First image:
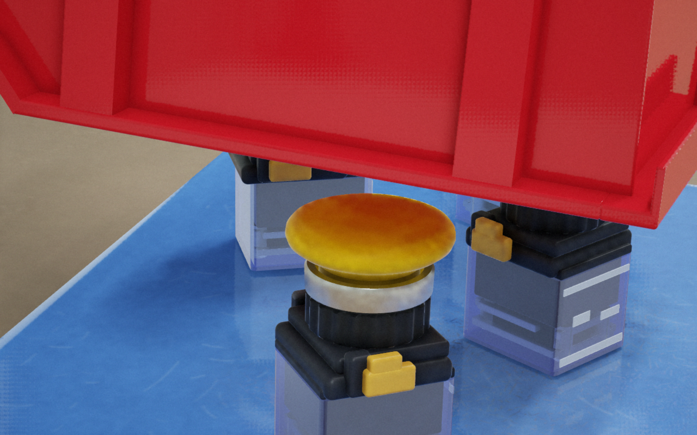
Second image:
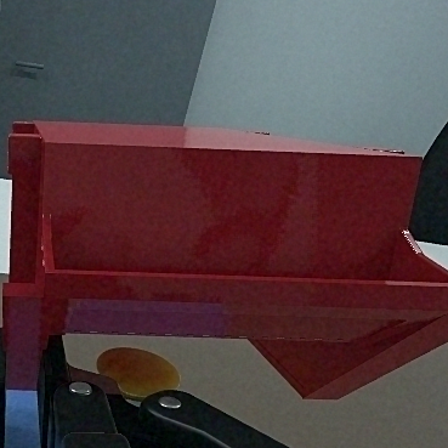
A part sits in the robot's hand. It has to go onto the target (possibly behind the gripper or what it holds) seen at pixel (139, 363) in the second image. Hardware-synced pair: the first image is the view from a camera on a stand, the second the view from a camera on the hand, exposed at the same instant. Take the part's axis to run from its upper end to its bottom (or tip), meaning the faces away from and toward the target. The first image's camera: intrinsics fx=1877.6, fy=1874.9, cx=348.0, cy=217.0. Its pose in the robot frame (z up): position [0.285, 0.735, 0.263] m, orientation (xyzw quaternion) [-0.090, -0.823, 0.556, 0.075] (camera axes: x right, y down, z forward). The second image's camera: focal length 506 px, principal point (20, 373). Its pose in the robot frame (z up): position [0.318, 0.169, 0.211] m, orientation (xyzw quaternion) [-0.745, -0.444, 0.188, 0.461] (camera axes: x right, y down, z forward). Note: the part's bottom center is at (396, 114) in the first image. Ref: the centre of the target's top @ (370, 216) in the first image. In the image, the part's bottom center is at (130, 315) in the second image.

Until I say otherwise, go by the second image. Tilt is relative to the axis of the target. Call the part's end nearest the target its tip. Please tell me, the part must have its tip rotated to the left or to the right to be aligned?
To the left.
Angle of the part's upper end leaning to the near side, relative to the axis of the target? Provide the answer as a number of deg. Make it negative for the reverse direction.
0
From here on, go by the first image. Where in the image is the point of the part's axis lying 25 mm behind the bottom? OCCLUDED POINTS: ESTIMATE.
(407, 9)
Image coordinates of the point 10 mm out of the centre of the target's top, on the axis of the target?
(371, 176)
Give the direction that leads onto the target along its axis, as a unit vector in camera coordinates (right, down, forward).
[-0.02, 0.93, 0.37]
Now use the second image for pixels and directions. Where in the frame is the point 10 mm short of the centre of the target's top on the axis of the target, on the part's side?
(145, 345)
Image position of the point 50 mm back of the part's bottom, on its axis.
(147, 200)
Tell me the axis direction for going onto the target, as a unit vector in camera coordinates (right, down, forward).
[-0.13, 0.85, 0.51]
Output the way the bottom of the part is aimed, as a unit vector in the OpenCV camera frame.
[-0.04, 0.88, 0.48]
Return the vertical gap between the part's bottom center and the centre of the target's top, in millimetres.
23 mm
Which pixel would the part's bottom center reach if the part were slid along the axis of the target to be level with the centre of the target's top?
(119, 358)
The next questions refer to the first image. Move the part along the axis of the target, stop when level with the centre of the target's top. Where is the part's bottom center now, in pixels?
(393, 204)
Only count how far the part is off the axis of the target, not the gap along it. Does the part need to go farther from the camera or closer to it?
Closer to the camera, by 8 mm.
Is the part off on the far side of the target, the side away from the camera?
Yes
